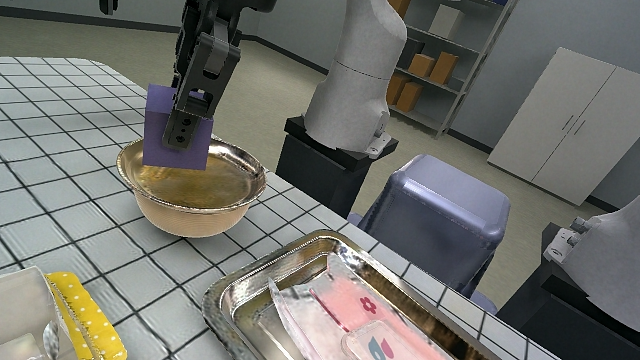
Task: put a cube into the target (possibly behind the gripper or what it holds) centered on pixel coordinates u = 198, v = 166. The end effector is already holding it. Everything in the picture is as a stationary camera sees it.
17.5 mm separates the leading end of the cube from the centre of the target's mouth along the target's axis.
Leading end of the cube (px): x=175, y=152
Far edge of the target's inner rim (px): x=201, y=135
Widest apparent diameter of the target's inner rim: 143 px
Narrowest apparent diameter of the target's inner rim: 72 px
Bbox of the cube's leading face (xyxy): [142, 134, 205, 170]
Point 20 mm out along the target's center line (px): x=201, y=148
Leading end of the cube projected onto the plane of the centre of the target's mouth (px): x=173, y=167
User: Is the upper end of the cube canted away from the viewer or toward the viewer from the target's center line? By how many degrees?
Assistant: 3° toward
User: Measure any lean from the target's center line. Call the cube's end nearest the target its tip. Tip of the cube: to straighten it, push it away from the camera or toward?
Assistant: Toward
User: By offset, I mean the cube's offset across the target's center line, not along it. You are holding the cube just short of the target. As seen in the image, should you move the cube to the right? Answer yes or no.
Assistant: Yes
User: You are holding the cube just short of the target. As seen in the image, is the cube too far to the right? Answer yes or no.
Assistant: No
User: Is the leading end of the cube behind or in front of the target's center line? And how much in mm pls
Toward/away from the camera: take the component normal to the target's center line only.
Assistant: 9.2 mm in front
